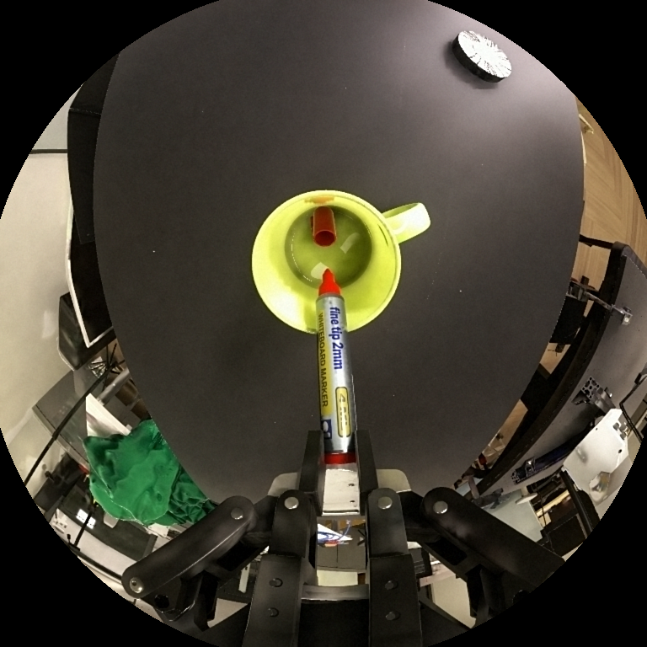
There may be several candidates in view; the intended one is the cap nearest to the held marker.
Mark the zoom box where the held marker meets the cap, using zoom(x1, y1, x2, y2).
zoom(250, 200, 370, 320)
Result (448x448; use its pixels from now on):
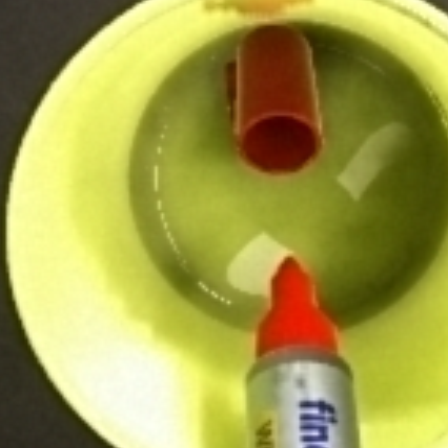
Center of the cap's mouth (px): (279, 144)
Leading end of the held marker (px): (289, 257)
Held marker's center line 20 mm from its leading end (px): (295, 344)
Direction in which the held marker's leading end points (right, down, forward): [-0.05, -0.87, 0.48]
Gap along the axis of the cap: 31.7 mm
